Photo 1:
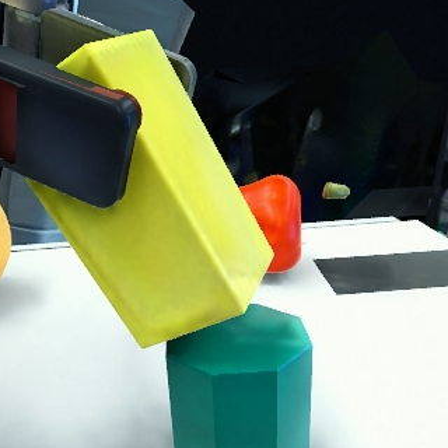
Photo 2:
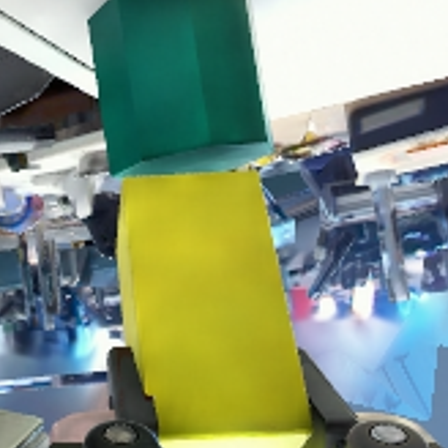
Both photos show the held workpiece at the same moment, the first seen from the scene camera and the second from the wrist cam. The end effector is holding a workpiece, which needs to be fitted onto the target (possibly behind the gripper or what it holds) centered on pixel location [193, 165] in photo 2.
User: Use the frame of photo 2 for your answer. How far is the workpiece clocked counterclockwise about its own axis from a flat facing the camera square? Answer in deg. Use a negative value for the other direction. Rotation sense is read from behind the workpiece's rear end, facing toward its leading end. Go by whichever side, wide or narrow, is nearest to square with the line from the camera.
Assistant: -12

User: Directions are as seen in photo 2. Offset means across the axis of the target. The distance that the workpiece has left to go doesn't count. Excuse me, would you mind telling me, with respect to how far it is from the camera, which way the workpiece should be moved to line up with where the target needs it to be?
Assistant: Farther from the camera

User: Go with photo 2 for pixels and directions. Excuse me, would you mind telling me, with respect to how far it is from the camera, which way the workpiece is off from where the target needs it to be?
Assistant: Too near the camera

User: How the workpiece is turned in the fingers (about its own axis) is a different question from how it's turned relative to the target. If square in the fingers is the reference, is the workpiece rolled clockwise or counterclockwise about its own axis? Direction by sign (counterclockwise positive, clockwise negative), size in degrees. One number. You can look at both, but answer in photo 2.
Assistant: 0

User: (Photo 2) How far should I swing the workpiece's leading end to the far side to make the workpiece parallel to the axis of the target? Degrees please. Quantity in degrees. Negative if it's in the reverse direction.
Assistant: -27

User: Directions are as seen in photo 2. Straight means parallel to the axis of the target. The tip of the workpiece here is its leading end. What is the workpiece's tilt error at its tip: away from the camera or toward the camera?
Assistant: The tip is off by 27° away from the camera.

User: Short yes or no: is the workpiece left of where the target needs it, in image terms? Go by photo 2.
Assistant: Yes

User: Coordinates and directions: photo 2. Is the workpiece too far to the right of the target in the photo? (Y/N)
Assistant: N
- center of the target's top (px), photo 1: (236, 333)
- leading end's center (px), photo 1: (211, 301)
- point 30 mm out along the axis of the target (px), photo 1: (233, 222)
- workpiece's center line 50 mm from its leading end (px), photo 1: (97, 114)
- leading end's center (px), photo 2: (182, 211)
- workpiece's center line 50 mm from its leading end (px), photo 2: (212, 413)
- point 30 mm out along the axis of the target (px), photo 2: (211, 288)
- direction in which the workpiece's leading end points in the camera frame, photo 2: [-0.03, -0.88, 0.48]
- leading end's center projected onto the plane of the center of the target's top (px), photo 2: (174, 164)
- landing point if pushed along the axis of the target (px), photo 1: (213, 340)

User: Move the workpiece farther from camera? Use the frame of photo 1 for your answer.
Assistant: Yes

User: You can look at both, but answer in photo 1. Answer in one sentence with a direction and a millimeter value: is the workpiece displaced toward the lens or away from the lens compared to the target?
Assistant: It is displaced 3 mm toward the lens.

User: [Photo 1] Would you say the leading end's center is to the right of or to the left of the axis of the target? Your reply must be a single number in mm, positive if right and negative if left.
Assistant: -6

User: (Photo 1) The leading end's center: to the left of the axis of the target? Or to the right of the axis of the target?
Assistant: left
